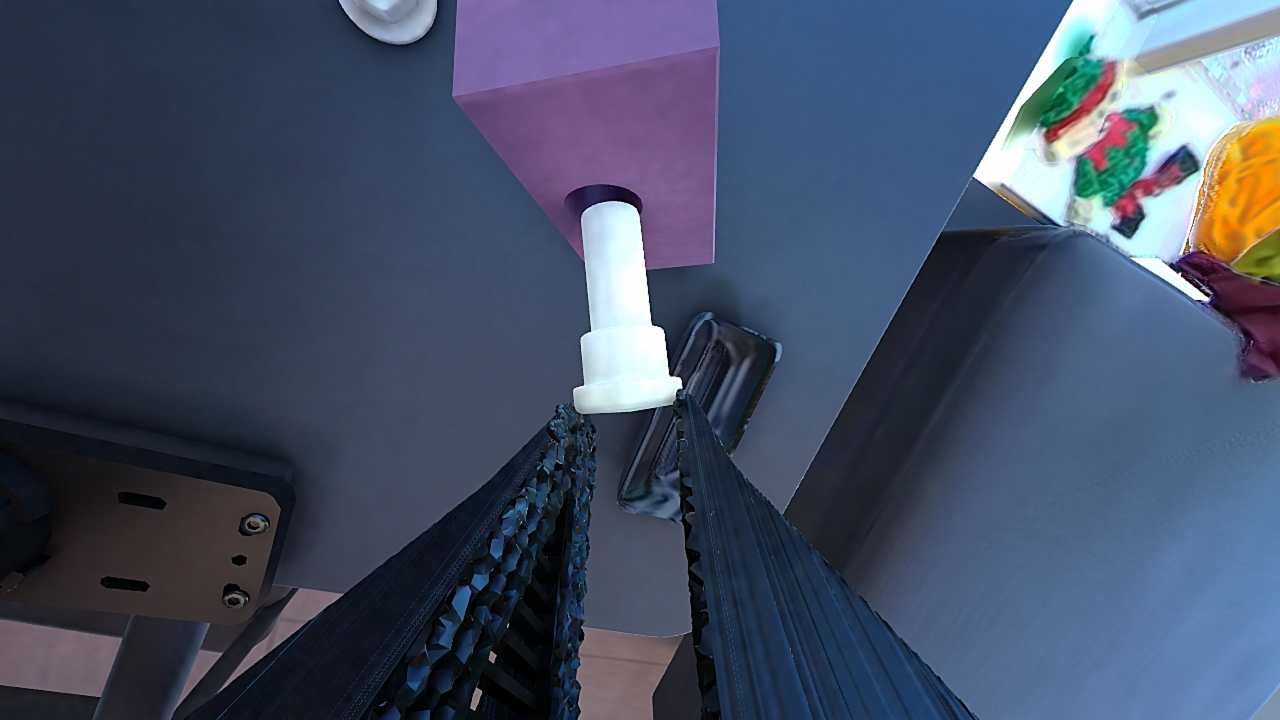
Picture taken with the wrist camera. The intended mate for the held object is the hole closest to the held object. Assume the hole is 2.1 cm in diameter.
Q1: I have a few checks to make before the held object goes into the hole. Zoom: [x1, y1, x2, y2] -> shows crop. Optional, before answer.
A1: [450, 120, 760, 430]
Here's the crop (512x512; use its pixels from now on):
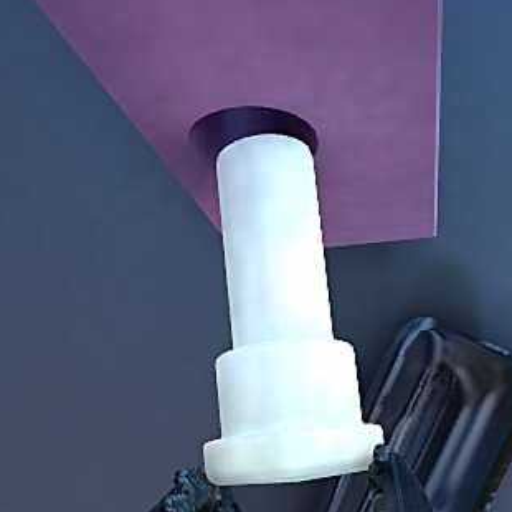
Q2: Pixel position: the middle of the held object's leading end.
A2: x=264, y=156
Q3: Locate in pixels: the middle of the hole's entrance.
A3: x=253, y=145
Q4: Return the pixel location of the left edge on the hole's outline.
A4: x=186, y=144
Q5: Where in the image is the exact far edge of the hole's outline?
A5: x=254, y=177
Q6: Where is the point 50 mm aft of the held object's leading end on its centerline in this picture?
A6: x=296, y=472
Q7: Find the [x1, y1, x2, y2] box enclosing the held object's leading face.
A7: [215, 130, 311, 179]
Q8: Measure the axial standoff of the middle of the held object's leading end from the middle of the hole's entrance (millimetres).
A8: 3.2 mm
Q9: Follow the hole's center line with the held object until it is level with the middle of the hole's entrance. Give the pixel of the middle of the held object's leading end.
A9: x=263, y=137
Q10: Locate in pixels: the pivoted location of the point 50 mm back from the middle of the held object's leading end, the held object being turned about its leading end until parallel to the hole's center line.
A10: x=270, y=474
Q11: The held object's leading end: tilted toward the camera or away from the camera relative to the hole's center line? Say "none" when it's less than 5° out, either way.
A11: none
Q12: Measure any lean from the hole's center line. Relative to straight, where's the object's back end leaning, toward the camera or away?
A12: It's leaning away from the camera.
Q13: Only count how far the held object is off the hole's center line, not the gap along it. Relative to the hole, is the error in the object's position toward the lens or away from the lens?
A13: Toward the lens
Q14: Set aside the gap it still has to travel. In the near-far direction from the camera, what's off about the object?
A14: It's too near the camera.
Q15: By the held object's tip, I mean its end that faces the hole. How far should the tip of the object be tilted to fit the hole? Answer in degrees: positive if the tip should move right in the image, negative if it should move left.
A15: +5°
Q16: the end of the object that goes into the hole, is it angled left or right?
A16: left
